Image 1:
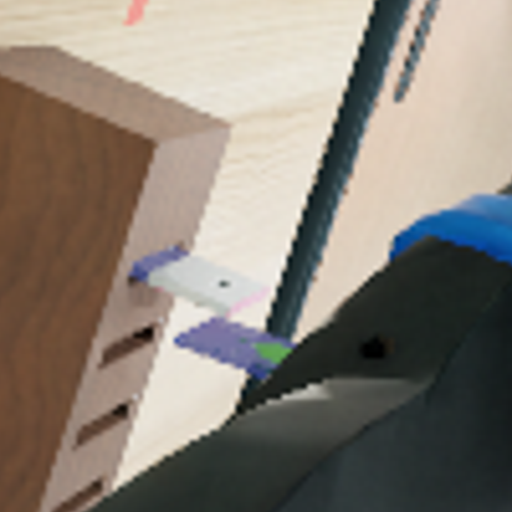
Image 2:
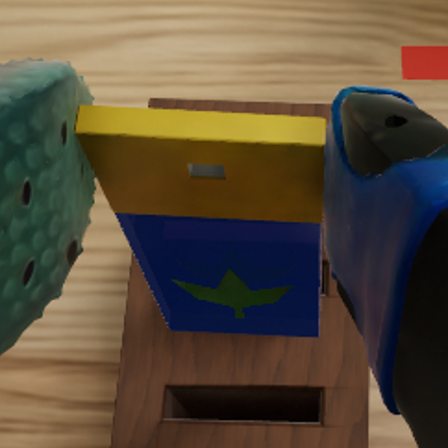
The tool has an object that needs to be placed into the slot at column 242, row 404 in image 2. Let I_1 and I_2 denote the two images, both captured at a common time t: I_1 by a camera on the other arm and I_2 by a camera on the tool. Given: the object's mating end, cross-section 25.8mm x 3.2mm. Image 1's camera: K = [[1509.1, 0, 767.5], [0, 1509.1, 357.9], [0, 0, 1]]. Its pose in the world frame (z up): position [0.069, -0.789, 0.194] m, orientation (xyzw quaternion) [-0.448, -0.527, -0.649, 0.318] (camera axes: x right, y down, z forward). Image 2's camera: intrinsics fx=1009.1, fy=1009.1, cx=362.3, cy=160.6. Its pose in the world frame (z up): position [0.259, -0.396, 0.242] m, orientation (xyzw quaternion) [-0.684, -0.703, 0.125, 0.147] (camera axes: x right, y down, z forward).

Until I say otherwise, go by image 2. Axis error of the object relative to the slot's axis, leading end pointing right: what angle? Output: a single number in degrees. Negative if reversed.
-1
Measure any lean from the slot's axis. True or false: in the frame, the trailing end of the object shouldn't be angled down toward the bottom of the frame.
False
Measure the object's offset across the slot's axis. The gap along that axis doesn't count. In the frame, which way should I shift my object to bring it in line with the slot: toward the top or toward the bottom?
bottom
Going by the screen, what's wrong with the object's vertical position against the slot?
It's high
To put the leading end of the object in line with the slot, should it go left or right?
left
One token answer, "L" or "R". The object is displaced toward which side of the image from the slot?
R
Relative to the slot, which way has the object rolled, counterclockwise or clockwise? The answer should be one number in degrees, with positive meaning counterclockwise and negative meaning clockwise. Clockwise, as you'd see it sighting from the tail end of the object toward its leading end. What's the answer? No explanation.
-1
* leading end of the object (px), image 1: (194, 329)
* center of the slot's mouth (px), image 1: (129, 345)
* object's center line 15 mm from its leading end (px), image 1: (248, 349)
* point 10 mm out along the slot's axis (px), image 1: (164, 360)
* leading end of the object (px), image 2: (245, 325)
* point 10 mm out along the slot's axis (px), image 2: (238, 395)
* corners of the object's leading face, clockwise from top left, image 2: (171, 312), (320, 320), (319, 338), (169, 330)
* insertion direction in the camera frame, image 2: [-0.04, 0.38, 0.93]
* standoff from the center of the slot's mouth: 14.6 mm
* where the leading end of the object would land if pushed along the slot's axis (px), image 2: (250, 343)
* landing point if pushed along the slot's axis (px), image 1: (143, 306)
